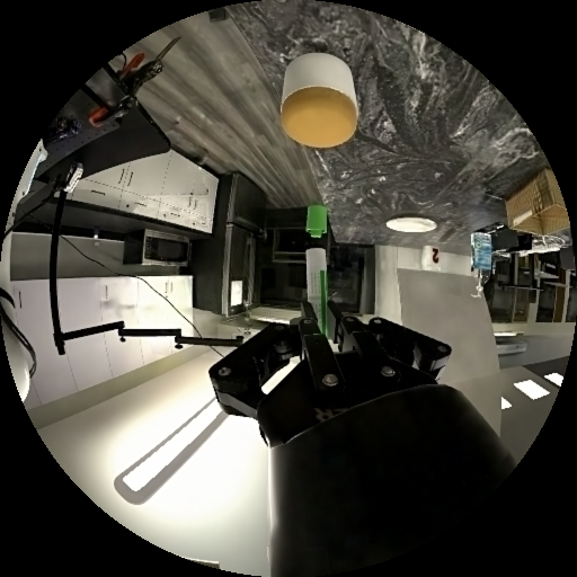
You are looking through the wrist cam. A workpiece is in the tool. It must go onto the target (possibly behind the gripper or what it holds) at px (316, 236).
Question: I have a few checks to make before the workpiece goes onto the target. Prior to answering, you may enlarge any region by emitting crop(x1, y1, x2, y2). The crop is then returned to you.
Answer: crop(250, 200, 370, 320)
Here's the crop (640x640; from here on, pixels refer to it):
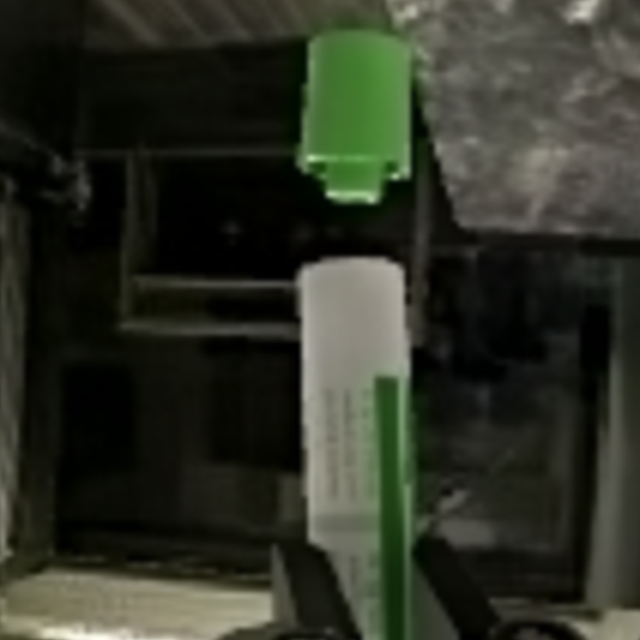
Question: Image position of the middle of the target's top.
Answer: (353, 197)
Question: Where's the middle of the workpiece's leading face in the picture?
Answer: (350, 269)
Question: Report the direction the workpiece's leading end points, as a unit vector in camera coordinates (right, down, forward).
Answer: [-0.03, -1.00, 0.06]
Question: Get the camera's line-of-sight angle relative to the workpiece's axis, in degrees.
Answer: 76°
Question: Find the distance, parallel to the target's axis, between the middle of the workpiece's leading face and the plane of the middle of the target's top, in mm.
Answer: 13 mm
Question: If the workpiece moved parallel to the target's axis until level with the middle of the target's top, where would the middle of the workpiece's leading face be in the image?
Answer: (354, 195)
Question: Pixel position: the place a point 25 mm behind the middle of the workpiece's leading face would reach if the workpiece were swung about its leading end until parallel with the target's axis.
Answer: (342, 421)
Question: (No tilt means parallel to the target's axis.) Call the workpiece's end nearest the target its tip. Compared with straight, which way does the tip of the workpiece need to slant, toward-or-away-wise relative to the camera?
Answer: Toward the camera
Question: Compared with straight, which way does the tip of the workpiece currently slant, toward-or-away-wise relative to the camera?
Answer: Away from the camera
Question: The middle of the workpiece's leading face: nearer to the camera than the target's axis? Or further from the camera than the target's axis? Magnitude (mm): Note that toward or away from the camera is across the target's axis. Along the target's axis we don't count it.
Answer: Hard to tell from this view: somewhere between 6 mm nearer and 16 mm further. A closer look or another angle would help.
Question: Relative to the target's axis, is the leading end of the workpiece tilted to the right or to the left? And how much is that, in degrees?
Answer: left, 6°
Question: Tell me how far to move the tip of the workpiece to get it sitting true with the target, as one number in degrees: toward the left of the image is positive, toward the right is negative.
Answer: -6°
